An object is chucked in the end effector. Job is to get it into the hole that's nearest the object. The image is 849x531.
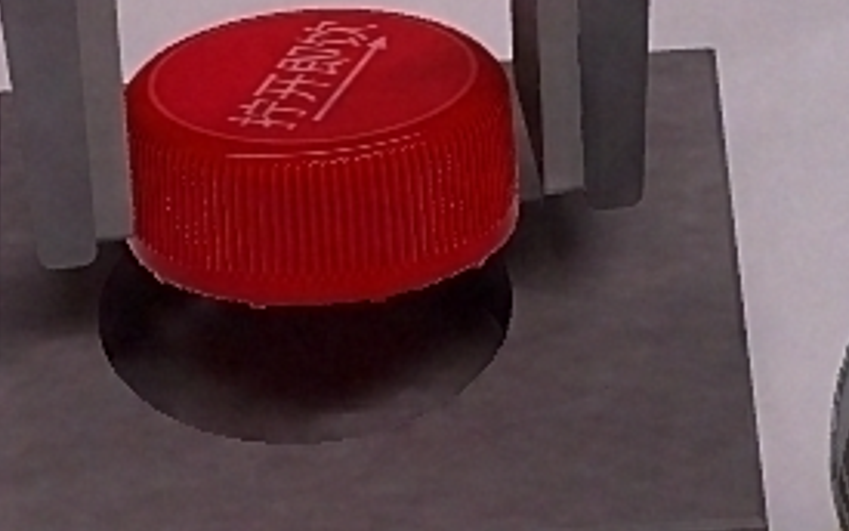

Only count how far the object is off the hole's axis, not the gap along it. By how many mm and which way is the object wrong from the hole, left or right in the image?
2 mm right
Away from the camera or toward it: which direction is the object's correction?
Toward the camera.
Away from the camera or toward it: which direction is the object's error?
Away from the camera.
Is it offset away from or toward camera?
Away
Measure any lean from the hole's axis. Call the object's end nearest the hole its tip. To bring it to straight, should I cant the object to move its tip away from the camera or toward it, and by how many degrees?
Tip away from the camera, 15°
